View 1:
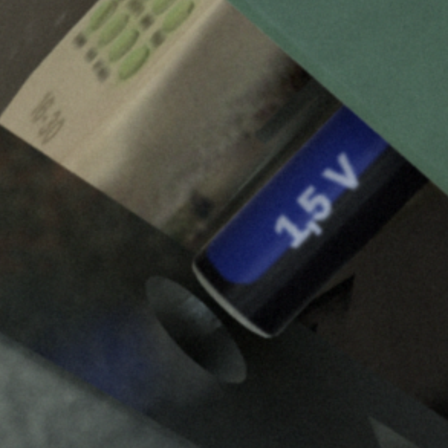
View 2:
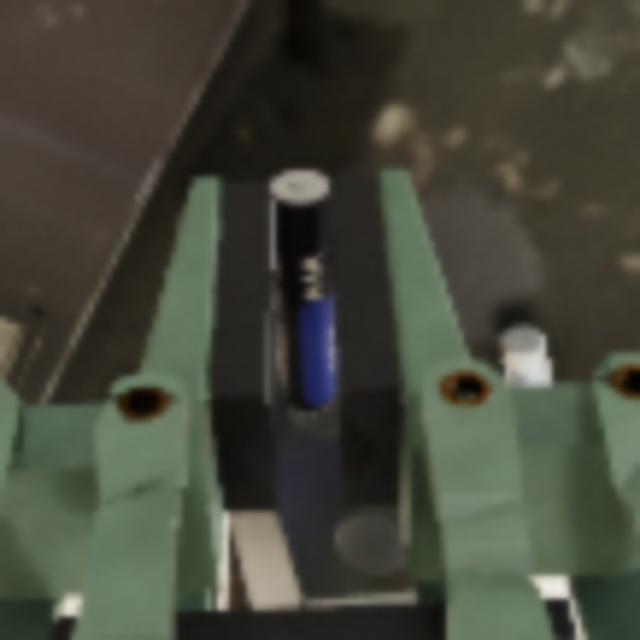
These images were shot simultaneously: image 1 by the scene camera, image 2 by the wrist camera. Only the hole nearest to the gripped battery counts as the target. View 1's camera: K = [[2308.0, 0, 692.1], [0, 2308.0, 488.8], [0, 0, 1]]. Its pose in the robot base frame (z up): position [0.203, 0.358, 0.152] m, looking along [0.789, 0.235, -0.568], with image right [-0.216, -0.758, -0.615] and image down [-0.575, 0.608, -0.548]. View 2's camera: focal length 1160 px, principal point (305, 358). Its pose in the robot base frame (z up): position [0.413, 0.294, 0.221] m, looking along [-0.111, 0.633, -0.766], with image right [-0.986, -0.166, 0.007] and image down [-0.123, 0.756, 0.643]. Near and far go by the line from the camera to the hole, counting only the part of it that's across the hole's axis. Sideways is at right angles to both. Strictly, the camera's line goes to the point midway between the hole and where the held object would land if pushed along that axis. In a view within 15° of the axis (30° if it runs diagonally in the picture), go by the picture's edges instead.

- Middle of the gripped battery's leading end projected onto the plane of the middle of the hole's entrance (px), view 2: (307, 407)
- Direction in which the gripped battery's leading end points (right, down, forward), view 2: [0.04, 0.77, 0.63]
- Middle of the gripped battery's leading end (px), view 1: (228, 303)
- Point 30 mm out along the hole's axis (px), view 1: (439, 115)
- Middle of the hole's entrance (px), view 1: (196, 329)
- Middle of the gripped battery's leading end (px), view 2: (309, 396)
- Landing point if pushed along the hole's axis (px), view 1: (207, 322)
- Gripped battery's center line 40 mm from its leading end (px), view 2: (300, 203)
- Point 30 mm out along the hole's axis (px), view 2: (356, 280)
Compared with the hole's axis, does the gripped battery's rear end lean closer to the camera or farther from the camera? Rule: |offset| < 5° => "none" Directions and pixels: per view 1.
Farther
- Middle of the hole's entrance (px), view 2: (323, 414)
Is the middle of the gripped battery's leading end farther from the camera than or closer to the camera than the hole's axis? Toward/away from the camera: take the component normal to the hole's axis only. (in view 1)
Farther
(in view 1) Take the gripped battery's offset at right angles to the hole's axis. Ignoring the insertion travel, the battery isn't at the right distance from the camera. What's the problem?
It's too far from the camera.
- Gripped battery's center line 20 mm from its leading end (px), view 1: (380, 147)
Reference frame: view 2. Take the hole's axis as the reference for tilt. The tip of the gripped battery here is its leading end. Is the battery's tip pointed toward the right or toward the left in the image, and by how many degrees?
Toward the right, 12°
